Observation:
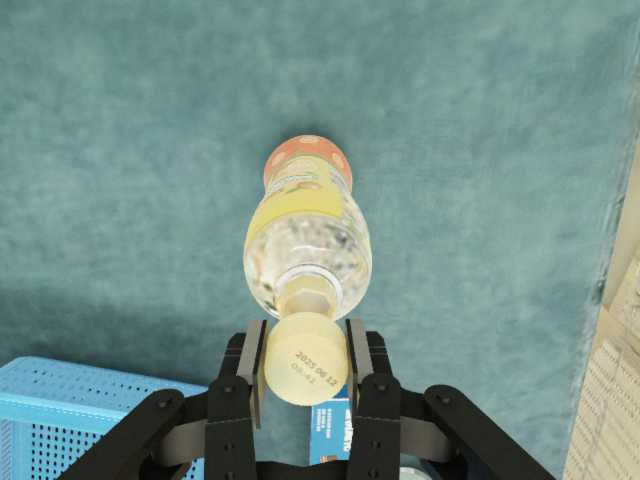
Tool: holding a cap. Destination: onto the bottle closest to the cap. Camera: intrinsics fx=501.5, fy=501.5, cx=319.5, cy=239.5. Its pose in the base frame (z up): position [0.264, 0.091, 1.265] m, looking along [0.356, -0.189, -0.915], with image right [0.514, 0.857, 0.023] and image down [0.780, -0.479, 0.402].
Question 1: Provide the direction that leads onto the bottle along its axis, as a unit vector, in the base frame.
[0.00, 0.00, -1.00]

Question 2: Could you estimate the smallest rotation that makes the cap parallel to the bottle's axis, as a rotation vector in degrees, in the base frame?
[2, 4, 0]

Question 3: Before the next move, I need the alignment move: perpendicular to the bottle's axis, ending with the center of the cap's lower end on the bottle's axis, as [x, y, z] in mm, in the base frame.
[0.1, 0.6, 0.0]

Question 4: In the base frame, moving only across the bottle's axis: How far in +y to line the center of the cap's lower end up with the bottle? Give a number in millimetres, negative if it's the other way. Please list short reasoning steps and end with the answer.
Move right ≈ 0.5 mm, along [0.52, 0.85, 0.00]
Move away from the camera ≈ -0.3 mm, along [0.85, -0.52, 0.00]
y: 0.5 × 0.85 + -0.3 × -0.52 = 0.6 mm
Final answer: 0.6

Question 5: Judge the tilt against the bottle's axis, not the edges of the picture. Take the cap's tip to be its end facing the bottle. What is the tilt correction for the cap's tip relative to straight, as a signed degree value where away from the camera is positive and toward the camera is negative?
-5°

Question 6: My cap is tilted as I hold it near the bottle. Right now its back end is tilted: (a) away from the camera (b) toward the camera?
b

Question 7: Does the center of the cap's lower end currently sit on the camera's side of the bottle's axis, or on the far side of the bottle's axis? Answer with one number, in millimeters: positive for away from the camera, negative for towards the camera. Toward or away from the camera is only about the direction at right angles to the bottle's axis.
0.3
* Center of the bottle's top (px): [307, 313]
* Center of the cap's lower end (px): [306, 347]
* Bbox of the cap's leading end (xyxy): [266, 311, 346, 381]
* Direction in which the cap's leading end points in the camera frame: [-0.01, -0.33, 0.94]
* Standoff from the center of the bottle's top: 23.5 mm
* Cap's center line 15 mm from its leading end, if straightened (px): [306, 372]
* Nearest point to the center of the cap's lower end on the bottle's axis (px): [308, 346]
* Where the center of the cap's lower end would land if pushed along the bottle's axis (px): [306, 314]
